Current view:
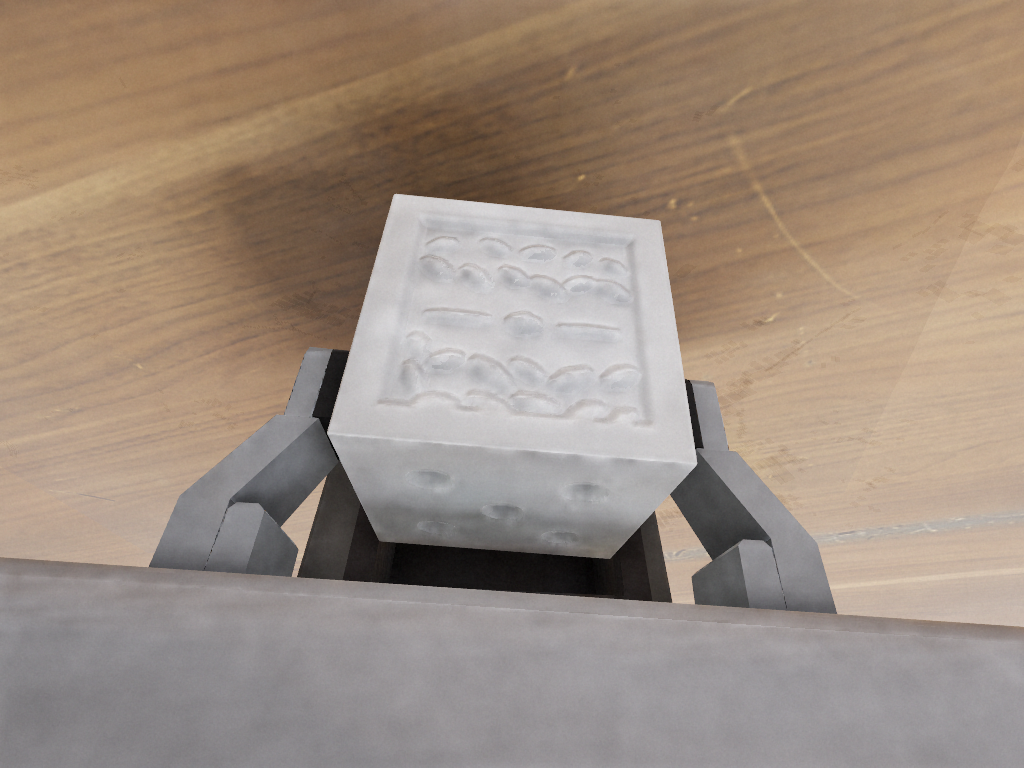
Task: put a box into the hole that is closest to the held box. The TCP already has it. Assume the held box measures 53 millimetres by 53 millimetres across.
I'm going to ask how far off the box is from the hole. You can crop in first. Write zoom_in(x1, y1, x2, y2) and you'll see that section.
zoom_in(240, 170, 830, 760)
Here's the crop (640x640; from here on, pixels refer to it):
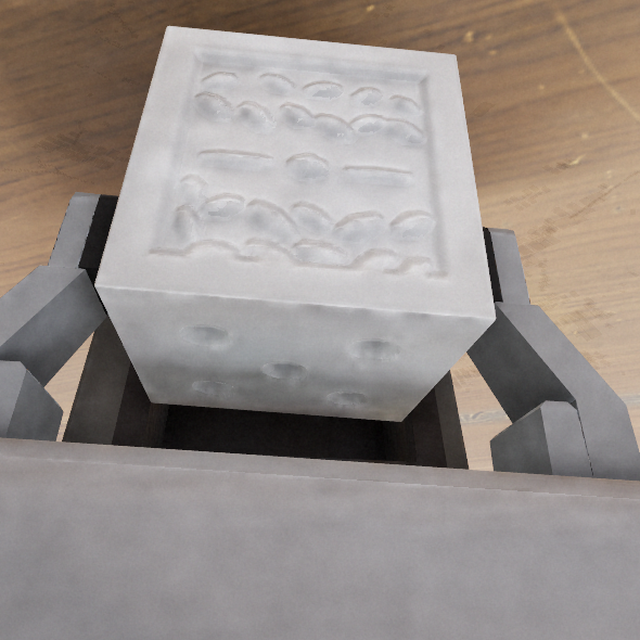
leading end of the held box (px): (285, 298)
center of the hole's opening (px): (285, 336)
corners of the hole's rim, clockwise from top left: (183, 238), (390, 253), (417, 462), (141, 449)
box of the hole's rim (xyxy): [141, 238, 417, 462]
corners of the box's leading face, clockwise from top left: (189, 198), (392, 216), (402, 422), (150, 403)
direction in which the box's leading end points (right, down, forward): [-0.08, 0.54, 0.84]
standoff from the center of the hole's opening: 12 mm
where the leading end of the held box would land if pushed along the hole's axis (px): (281, 326)

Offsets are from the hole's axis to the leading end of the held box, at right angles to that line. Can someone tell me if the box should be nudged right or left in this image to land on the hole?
It should be nudged right.

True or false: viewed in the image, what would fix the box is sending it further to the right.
True

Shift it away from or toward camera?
Toward

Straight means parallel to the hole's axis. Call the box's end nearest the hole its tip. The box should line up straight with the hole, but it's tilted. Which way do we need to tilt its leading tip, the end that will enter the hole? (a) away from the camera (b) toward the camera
b

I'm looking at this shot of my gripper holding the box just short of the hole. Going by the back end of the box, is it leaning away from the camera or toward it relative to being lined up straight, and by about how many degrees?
Toward the camera, 9.4°

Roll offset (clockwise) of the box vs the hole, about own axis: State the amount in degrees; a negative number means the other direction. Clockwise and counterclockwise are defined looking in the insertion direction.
1.6

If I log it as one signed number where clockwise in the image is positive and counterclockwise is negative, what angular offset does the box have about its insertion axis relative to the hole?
1.6°

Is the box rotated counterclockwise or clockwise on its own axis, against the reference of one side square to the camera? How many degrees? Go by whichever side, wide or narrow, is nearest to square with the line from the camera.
3.7° counterclockwise
